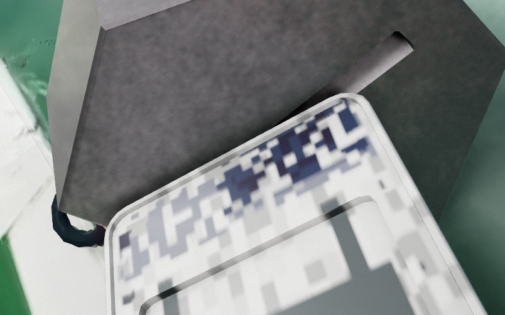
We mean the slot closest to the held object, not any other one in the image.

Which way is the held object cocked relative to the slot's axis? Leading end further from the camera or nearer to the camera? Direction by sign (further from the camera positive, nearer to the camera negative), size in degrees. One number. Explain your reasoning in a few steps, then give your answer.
Leading end at (228, 160)
30 mm back along its center line: (251, 250)
If it were straight, that would be at (263, 258)
The difference has a component of 9.3 px nearer to the camera
At about 2.11 px/mm, that's 9.3 / 2.11 = 4.4 mm
Its rear end leans asin(4.4 / 30) = 8° that way, so its leading end points further from the camera
Answer: 8
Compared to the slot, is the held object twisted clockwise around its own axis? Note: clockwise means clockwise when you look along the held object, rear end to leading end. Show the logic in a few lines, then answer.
Across its leading end, its midline runs from (120, 218) to (349, 96)
Matched to the slot, that would run from (139, 231) to (332, 77)
So it's rolled about 13° clockwise
Answer: yes
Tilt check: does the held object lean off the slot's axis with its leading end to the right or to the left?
right
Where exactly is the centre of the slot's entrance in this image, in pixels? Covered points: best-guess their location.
(282, 134)
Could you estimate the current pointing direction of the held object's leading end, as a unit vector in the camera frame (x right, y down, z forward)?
[-0.11, -0.59, 0.80]
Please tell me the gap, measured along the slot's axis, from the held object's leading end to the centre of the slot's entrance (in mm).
3.6
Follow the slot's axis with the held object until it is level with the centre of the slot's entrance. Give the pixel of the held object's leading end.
(225, 150)
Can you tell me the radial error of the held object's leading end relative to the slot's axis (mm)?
16.4
